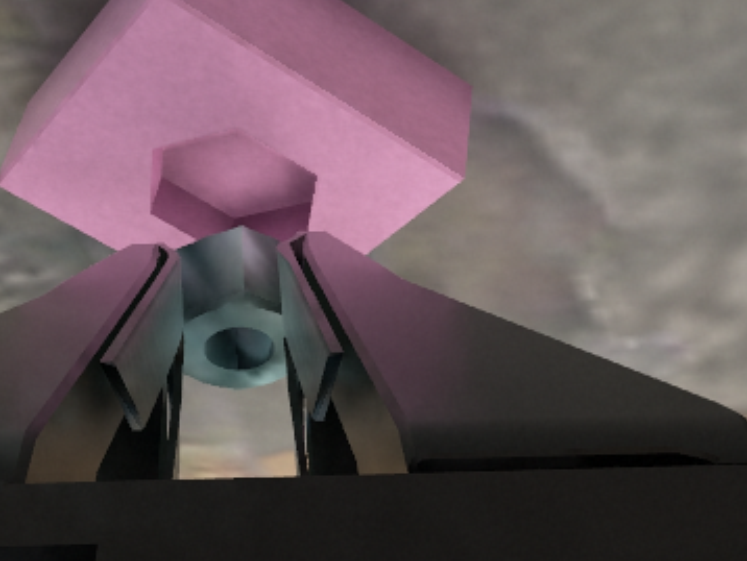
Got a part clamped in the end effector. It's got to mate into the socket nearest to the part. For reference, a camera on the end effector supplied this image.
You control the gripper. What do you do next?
Tilt the part's tail end 11.1° to the left and 2.6° further from the camera, pivoting on its leading end. Move the part 3 mm to the left. Then push it straight in.
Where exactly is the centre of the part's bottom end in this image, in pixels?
(237, 273)
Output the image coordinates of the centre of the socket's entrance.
(230, 195)
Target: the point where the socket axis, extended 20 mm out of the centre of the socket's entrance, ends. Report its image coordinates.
(198, 323)
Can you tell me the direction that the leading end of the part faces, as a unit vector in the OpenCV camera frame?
[-0.04, -0.72, 0.70]
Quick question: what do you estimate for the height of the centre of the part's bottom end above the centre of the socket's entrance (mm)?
12 mm
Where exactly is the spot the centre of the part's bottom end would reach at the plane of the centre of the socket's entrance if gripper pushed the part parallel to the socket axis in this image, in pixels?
(254, 200)
